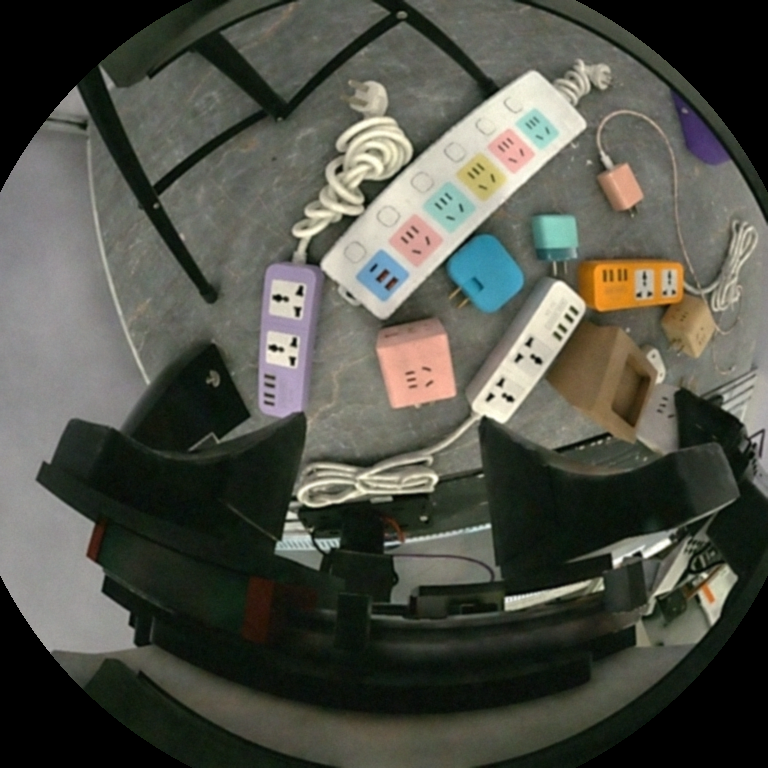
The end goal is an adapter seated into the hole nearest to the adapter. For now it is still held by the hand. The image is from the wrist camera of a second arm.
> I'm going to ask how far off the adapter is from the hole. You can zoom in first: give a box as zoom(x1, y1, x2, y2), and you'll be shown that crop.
zoom(540, 310, 730, 500)
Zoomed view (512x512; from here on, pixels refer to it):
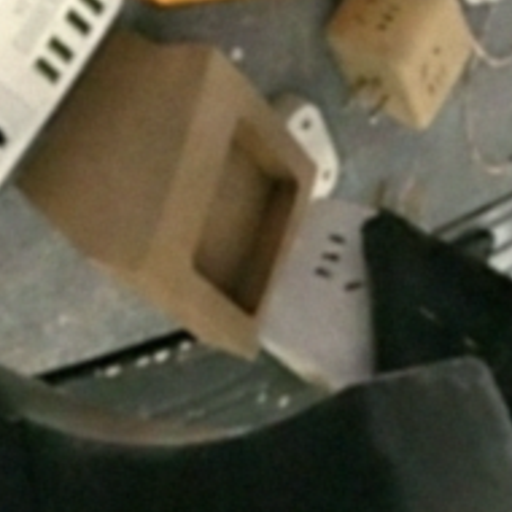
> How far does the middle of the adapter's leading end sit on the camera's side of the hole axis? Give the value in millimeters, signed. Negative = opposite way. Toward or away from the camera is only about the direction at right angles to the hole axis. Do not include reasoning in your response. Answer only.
-15.9
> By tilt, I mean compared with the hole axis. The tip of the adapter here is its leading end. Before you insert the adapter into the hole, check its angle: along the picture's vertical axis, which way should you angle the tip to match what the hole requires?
Down
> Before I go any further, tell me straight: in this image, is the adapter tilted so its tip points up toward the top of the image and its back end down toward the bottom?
Yes
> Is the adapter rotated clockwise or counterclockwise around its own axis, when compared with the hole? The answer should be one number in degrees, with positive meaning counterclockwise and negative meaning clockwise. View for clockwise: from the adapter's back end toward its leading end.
1
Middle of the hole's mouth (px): (250, 221)
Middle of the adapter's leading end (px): (305, 287)
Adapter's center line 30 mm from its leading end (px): (364, 310)
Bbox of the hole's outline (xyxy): [187, 110, 301, 322]
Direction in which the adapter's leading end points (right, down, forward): [-0.11, -0.19, 0.97]
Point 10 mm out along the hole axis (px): (269, 225)
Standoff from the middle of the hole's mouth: 24.2 mm
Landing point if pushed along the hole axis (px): (259, 275)
